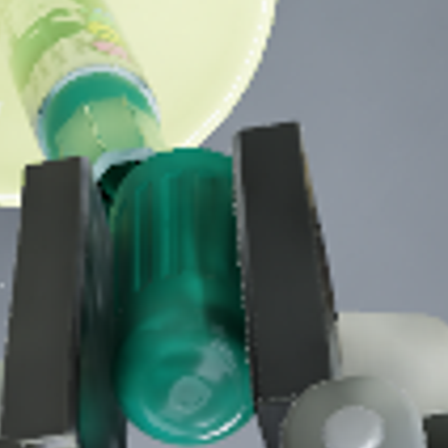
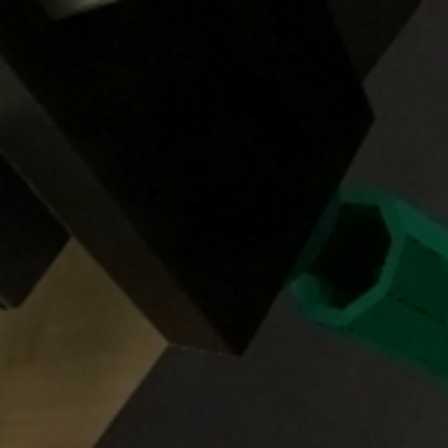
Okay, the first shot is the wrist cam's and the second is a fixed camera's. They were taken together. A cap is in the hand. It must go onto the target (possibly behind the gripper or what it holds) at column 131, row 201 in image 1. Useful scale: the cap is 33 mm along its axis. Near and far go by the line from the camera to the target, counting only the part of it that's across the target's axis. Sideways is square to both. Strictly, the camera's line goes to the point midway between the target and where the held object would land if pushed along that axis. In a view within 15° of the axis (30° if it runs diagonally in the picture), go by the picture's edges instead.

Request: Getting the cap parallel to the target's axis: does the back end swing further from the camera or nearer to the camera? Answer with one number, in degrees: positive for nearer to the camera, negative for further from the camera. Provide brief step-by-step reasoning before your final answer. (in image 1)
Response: Leading end at (190, 216)
30 mm back along its center line: (190, 370)
If it were straight, that would be at (245, 320)
The difference has a component of 23.0 px further from the camera
At about 10.02 px/mm, that's 23.0 / 10.02 = 2.3 mm
Its back end leans asin(2.3 / 30) = 4° that way, so its leading end points nearer to the camera
Answer: 4

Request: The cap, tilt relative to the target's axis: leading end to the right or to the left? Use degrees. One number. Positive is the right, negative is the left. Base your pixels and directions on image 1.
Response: 13

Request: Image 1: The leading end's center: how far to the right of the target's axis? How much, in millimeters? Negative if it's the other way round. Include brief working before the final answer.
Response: Leading end at (190, 216), target at (131, 201)
Gap along the axis ≈ 6.6 mm
Pushed straight on, it lands at (180, 197)
Its miss has a component of 46.2 px to the right
Scale that way ≈ 8.92 px/mm
Offset = 46.2 / 8.92 = 5.2 mm
Answer: 5.2
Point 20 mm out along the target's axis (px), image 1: (158, 263)
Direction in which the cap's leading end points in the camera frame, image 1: [-0.02, -0.27, 0.96]
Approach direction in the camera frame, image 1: [-0.19, -0.11, 0.97]
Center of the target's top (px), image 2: (344, 255)
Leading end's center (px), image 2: (249, 216)
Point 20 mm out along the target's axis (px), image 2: (165, 159)
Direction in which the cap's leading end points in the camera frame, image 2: [0.39, 0.39, 0.83]
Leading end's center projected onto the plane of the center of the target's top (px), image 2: (300, 243)

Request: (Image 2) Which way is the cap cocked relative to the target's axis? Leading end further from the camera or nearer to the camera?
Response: Further
